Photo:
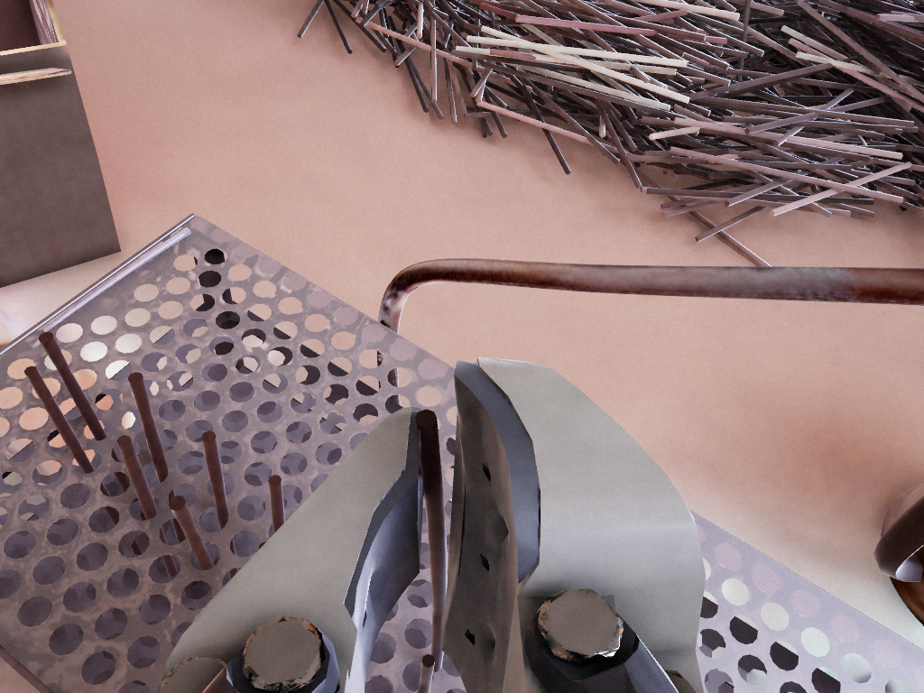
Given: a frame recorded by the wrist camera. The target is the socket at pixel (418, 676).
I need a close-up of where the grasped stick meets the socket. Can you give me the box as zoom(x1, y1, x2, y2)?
zoom(400, 573, 520, 693)
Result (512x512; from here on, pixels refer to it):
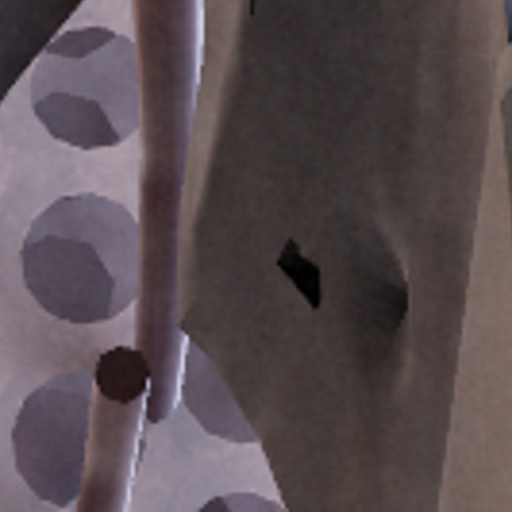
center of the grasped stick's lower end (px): (155, 398)
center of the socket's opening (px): (78, 439)
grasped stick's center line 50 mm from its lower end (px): (143, 94)
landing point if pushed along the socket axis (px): (154, 404)
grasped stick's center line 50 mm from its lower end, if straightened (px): (234, 90)
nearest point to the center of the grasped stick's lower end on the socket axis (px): (79, 434)
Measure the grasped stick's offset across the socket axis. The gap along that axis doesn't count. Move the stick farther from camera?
No
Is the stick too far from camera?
Yes
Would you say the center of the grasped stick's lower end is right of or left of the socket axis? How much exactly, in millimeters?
right, 3.9 mm
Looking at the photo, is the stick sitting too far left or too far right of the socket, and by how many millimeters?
Too far right, 3.9 mm
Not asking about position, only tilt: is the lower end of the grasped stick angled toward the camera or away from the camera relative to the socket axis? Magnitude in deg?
away, 1°
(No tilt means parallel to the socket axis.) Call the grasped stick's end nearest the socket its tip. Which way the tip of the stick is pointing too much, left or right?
It points too much to the right.
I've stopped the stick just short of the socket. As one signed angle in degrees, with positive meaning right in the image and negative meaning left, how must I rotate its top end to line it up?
5°
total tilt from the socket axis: 5°
